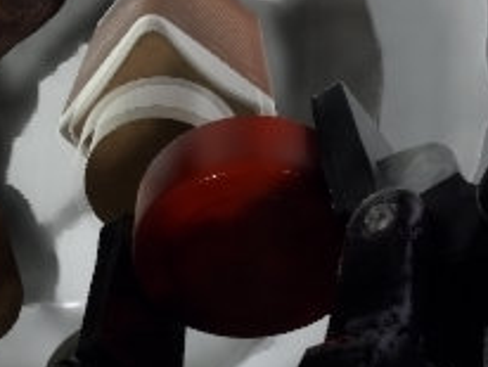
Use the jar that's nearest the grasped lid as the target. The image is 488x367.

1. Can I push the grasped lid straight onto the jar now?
No. Tilt the grasped lid's back end 6° toward the camera, pivoting on its leading end. Shift the grasped lid 1.87 cm left and 0.39 cm away from the camera. Then guide it straight on.

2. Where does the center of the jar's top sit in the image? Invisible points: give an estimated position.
[158, 185]

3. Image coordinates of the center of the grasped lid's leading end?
[249, 210]

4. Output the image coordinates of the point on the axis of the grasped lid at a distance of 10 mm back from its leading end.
[251, 244]

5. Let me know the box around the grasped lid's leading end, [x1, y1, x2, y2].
[137, 113, 360, 288]

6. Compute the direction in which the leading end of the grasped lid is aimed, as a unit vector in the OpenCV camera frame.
[-0.02, -0.57, 0.82]

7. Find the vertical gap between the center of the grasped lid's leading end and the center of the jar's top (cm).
1.43

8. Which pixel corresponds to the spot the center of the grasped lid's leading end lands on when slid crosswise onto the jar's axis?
[153, 224]

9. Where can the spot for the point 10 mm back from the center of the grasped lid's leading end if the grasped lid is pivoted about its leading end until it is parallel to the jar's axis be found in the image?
[251, 240]
